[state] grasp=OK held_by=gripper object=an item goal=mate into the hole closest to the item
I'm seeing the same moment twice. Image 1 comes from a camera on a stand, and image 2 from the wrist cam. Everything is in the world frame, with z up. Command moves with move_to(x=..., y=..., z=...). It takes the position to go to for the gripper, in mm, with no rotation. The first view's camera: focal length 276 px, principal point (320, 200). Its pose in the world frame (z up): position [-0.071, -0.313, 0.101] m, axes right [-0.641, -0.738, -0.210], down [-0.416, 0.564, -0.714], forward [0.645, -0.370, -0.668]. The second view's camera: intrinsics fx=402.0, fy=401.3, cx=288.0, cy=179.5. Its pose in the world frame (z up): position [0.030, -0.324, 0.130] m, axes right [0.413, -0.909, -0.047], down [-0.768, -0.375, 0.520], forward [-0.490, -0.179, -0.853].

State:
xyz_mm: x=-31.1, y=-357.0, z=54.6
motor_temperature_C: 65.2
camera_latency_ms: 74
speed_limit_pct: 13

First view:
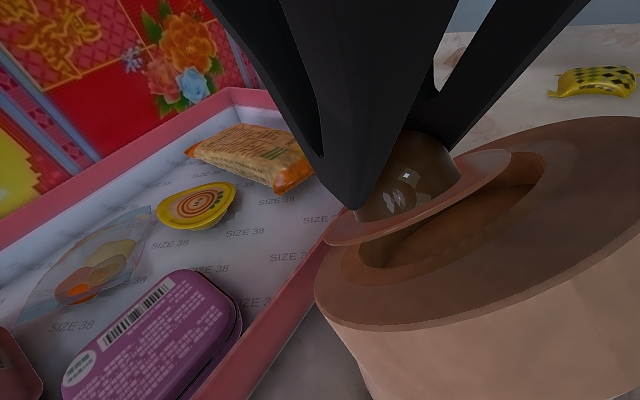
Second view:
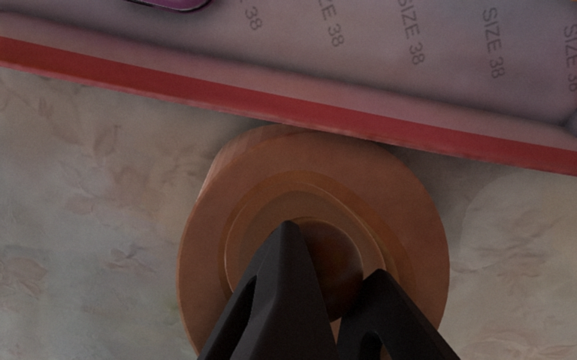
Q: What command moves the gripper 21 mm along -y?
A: move_to(x=-31.1, y=-378.0, z=54.6)
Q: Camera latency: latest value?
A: 74 ms
